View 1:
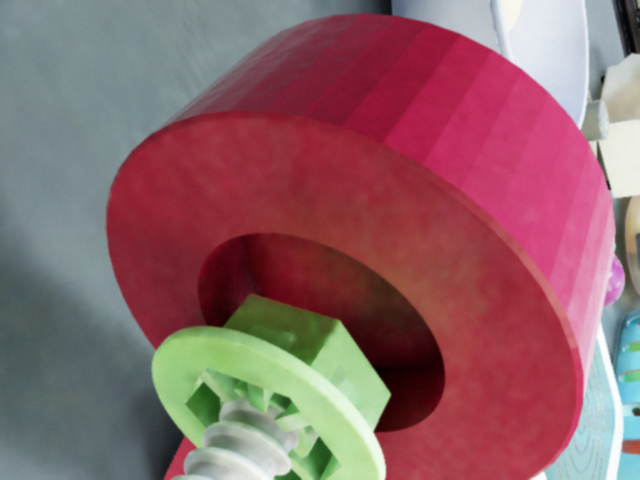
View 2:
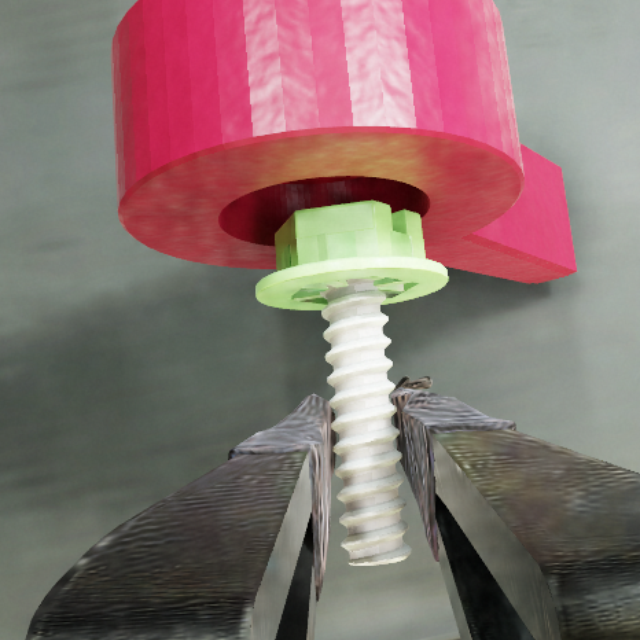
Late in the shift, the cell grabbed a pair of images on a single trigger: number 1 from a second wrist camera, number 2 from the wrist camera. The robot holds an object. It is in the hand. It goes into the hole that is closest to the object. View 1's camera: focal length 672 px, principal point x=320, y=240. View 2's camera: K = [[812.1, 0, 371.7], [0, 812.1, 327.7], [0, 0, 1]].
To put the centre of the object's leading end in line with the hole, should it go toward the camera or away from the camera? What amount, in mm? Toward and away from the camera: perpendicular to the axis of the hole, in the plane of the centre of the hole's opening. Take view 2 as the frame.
Toward, 3.1 mm
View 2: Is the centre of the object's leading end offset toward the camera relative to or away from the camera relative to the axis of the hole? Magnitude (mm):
Away, 3.1 mm
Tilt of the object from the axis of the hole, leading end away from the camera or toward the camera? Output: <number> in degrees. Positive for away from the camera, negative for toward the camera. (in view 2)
-2
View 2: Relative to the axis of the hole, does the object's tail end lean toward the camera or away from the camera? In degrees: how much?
Away, 2°
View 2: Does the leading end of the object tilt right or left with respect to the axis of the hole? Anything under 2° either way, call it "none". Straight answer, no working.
none
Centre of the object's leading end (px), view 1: x=304, y=362
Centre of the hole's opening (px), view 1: x=313, y=341
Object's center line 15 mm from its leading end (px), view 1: x=250, y=446
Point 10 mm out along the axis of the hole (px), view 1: x=280, y=396
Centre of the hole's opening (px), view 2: x=325, y=216
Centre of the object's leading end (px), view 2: x=346, y=222
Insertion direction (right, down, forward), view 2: [-0.10, -0.98, 0.18]
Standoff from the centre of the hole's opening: 0.6 mm
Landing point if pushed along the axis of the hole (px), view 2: x=346, y=219
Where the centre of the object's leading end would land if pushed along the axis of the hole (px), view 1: x=306, y=359
